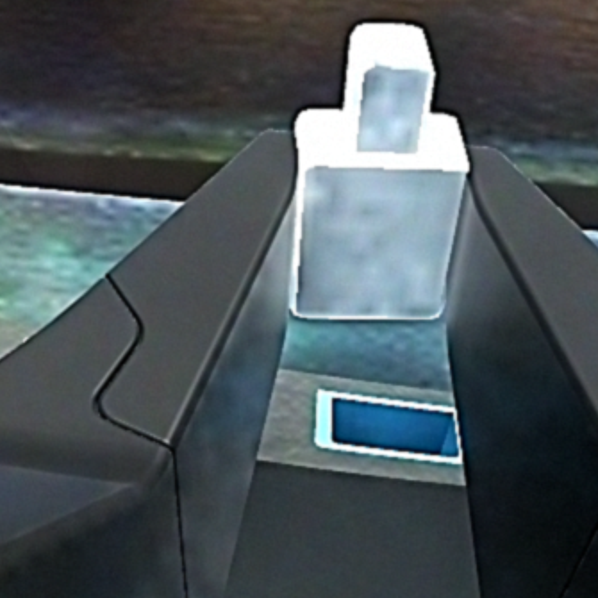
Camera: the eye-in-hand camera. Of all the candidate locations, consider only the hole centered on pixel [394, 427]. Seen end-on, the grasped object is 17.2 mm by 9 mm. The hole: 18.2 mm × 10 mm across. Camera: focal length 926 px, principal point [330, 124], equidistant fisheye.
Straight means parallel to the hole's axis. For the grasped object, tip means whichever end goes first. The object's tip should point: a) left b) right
a
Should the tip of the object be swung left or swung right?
It should be swung left.
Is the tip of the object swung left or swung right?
It's swung right.
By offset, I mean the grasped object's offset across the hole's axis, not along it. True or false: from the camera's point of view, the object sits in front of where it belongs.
True
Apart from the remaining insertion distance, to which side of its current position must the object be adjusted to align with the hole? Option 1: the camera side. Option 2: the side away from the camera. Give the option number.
2
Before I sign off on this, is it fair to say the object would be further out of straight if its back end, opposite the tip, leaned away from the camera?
No
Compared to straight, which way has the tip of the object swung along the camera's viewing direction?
Away from the camera
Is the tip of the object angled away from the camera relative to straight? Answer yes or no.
yes
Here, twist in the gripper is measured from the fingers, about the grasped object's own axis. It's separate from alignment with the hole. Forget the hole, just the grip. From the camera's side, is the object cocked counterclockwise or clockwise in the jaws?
counterclockwise
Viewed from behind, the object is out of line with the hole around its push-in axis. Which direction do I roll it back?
Clockwise
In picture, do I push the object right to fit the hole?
Yes
